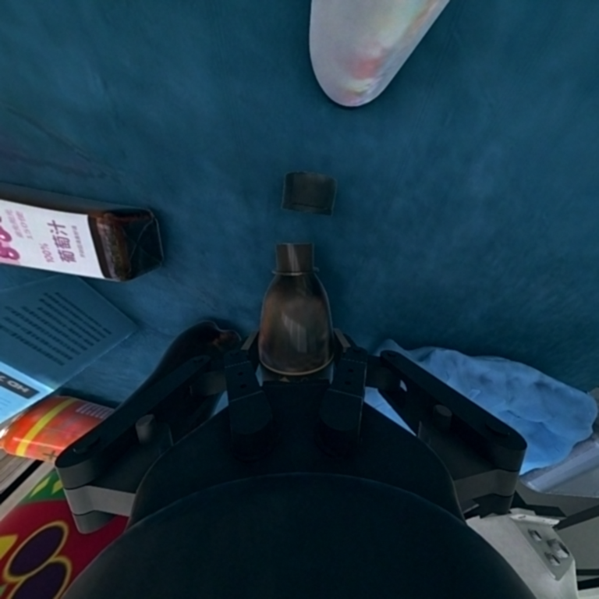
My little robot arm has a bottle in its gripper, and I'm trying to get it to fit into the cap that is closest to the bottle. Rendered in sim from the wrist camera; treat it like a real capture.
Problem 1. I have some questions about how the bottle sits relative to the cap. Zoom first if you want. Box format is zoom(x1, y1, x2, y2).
zoom(190, 170, 400, 380)
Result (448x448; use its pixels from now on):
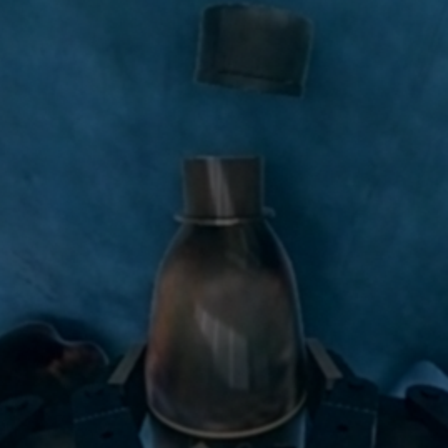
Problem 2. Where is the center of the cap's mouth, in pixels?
(248, 90)
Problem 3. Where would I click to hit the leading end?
(222, 157)
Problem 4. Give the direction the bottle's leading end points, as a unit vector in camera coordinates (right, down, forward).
[-0.02, -0.95, -0.31]
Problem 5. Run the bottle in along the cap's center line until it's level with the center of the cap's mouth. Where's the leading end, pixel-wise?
(230, 87)
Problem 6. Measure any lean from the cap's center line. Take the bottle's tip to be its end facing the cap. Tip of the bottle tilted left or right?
Left
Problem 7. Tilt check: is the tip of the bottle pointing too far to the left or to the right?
left
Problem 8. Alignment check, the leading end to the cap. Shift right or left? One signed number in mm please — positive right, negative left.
5.1
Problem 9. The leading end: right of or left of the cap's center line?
left
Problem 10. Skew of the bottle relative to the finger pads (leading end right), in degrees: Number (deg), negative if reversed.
0.0
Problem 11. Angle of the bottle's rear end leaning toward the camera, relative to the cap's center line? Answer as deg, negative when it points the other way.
8.5
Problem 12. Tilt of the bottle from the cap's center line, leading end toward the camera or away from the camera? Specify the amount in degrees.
away, 8.5 deg
